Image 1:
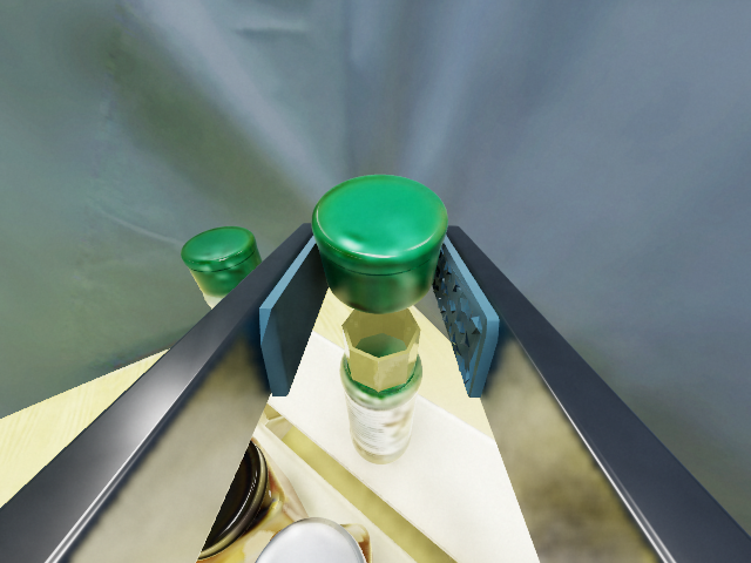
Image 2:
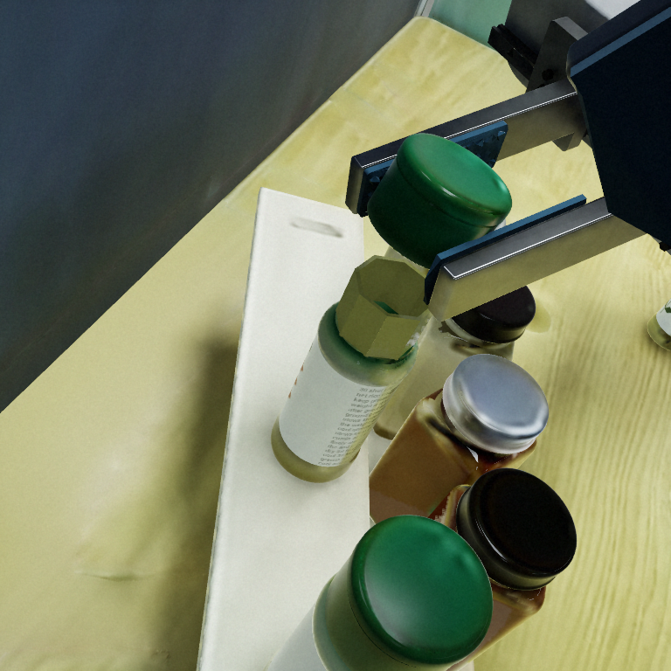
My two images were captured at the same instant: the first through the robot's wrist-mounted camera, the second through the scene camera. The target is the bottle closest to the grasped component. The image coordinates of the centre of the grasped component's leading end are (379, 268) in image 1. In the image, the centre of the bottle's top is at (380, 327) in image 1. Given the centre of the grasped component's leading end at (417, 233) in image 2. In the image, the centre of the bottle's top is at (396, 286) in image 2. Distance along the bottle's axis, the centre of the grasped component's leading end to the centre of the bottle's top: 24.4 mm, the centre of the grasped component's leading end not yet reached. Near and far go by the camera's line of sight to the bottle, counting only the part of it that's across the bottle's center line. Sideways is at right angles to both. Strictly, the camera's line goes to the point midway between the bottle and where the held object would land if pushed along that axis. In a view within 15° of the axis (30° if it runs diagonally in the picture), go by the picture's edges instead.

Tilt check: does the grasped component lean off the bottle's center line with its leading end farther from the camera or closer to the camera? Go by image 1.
farther
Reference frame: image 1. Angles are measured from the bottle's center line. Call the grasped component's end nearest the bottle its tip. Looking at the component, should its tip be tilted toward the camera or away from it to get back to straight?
toward
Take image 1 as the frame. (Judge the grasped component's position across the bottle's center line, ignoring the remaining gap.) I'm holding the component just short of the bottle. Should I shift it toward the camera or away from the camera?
I should shift it toward the camera.
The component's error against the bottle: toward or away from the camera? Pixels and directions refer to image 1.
Away
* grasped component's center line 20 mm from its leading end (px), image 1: (379, 219)
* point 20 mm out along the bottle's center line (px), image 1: (380, 286)
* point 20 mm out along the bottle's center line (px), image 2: (421, 241)
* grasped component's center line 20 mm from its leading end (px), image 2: (455, 179)
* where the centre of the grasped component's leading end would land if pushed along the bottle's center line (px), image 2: (388, 289)
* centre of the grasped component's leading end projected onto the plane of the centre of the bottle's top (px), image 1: (380, 319)
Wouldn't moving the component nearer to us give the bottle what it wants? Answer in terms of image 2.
No
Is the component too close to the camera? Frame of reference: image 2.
Yes.
